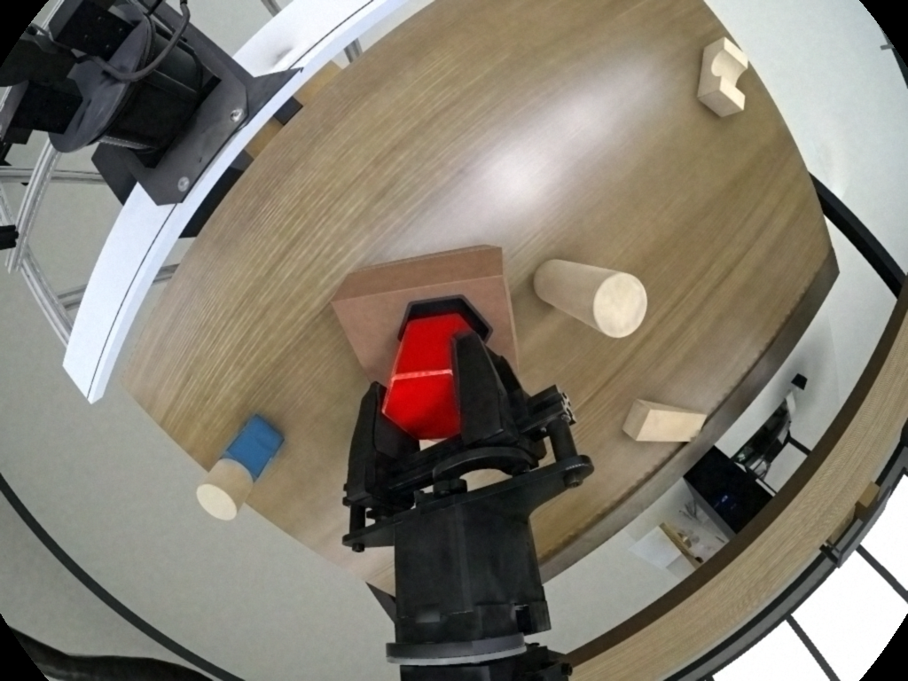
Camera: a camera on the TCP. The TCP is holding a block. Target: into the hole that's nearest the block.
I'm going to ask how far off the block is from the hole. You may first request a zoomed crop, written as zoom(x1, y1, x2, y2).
zoom(380, 270, 570, 460)
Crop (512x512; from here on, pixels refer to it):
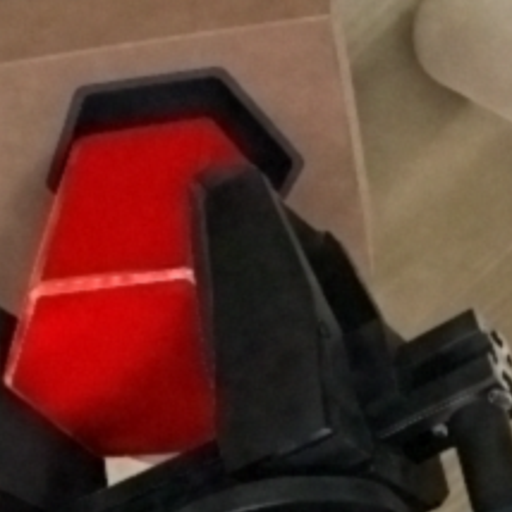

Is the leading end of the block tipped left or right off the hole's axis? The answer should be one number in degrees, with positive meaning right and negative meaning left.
-1

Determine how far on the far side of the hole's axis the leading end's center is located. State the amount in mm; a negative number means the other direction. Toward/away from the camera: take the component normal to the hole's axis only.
2.3

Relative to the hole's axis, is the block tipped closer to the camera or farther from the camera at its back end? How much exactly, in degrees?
closer, 5°

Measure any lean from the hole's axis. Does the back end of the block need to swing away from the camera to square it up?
Yes
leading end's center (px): (163, 213)
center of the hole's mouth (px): (172, 173)
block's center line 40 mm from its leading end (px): (138, 377)
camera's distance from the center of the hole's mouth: 17.8 cm
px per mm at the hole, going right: 5.5
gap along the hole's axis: 8.6 mm
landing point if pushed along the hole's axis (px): (169, 182)
